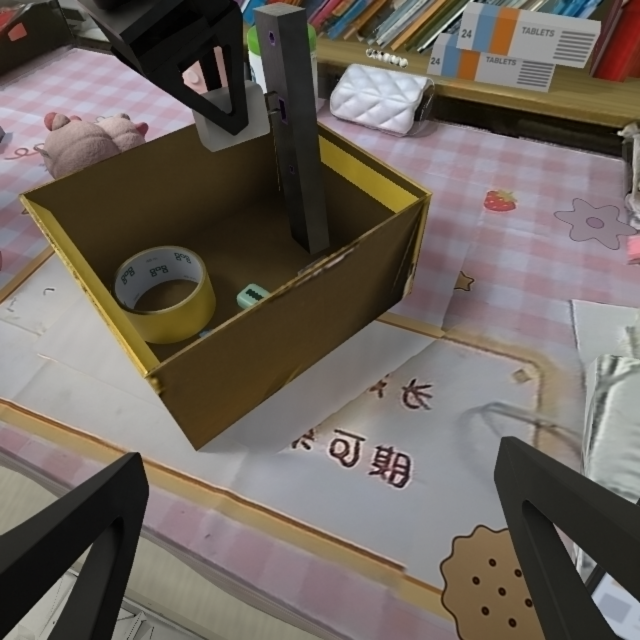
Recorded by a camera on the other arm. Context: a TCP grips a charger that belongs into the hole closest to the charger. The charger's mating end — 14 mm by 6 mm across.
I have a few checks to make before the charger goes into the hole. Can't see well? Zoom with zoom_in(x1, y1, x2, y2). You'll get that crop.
zoom_in(230, 60, 330, 160)
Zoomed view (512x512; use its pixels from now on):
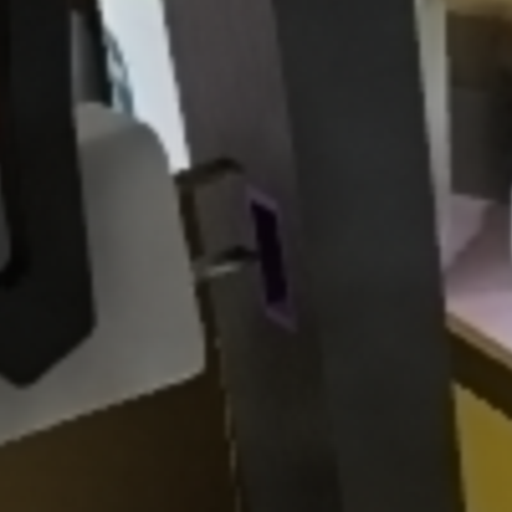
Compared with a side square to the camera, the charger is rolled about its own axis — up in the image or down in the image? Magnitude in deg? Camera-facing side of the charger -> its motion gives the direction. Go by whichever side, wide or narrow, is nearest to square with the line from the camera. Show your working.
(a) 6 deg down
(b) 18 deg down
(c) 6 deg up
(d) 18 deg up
Across its leading end, its midline runs from (234, 159) to (251, 257)
Square to the camera, that would run from (228, 158) to (257, 258)
So it's rolled about 18° down in the image
So: b
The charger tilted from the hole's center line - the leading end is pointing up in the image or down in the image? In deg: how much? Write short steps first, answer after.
Leading end at (243, 209)
20 mm back along its center line: (126, 246)
If it were straight, that would be at (125, 248)
The difference has a component of 1.0 px up in the image
At about 7.56 px/mm, that's 1.0 / 7.56 = 0.1 mm
Its back end leans asin(0.1 / 20) = 0° that way
So: 0 deg
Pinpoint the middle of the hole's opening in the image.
(271, 260)
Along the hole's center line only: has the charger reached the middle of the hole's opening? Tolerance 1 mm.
No
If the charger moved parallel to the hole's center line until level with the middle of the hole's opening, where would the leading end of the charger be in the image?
(271, 199)
